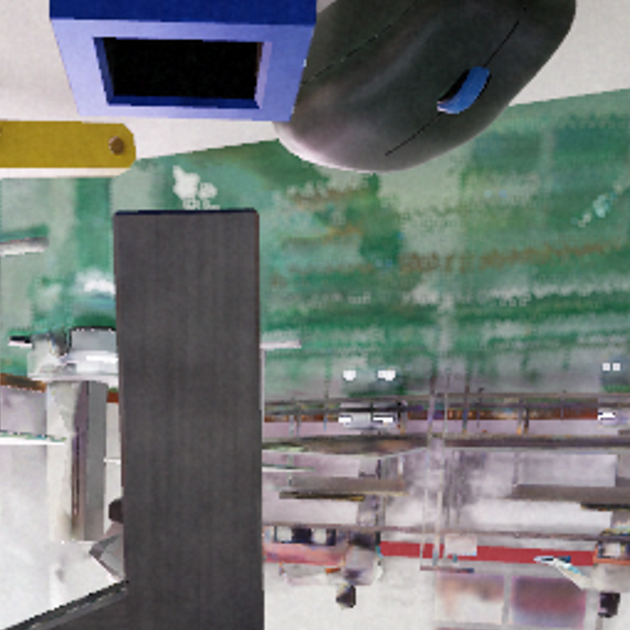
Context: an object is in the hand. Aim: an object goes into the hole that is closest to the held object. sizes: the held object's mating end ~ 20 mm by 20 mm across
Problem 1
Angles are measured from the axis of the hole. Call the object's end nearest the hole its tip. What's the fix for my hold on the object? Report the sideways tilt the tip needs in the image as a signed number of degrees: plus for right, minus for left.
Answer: 3°

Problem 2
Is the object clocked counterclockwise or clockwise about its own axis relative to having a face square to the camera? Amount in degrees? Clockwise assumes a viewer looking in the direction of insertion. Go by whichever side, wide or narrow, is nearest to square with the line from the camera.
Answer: clockwise, 3 deg

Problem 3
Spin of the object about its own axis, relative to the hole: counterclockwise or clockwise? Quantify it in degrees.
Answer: clockwise, 3 deg

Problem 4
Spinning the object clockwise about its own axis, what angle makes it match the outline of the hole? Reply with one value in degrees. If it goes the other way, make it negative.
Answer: -3

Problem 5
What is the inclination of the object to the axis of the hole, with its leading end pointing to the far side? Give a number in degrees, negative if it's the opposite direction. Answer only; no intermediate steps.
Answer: 0

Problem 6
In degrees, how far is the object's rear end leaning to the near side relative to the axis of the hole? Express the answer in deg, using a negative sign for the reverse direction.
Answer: 0

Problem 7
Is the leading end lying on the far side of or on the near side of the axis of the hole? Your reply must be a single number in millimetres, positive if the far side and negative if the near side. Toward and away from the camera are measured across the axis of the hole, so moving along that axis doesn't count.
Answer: 6.9

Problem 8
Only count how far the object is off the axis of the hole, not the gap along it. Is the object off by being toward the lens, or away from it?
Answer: Away from the lens, 6.9 mm.
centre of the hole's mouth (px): (183, 75)
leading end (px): (182, 226)
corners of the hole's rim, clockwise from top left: (97, 38), (268, 43), (257, 107), (110, 103)
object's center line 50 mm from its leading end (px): (191, 572)
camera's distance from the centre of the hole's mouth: 15.7 cm
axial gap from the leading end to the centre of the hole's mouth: 17.6 mm
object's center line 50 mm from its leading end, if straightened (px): (172, 572)
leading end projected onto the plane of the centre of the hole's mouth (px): (186, 95)
